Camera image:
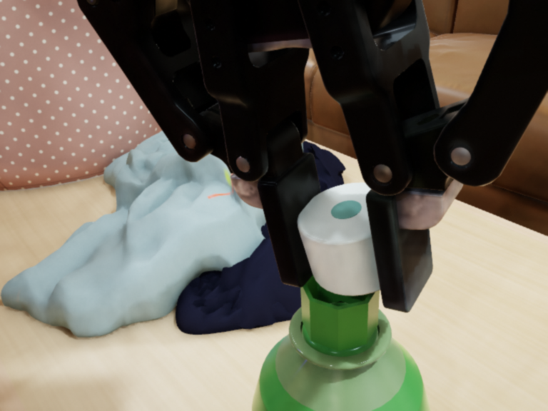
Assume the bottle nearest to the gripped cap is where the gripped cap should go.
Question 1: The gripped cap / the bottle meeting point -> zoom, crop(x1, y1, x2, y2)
crop(220, 130, 430, 340)
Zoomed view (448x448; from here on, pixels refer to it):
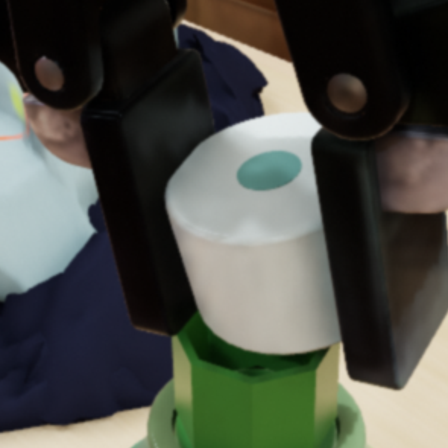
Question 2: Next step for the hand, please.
Tilt the gripped cap's tail end 12 degrees to the right and 4 degrees further from the camera, pivoting on its lower end. Shift the gripped cap 6 mm to the left and 3 mm nearer to the camera. Then guide it straight on.
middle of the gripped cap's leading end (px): [298, 284]
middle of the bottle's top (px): [255, 327]
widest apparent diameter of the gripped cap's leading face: 206 px
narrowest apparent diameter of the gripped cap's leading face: 133 px
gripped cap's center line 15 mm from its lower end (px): [277, 202]
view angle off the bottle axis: 51 degrees
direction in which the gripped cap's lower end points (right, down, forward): [0.28, 0.81, 0.52]
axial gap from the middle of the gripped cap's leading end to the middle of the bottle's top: 6 mm
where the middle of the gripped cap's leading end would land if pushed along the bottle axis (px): [297, 316]
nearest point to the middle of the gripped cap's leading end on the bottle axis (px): [255, 295]
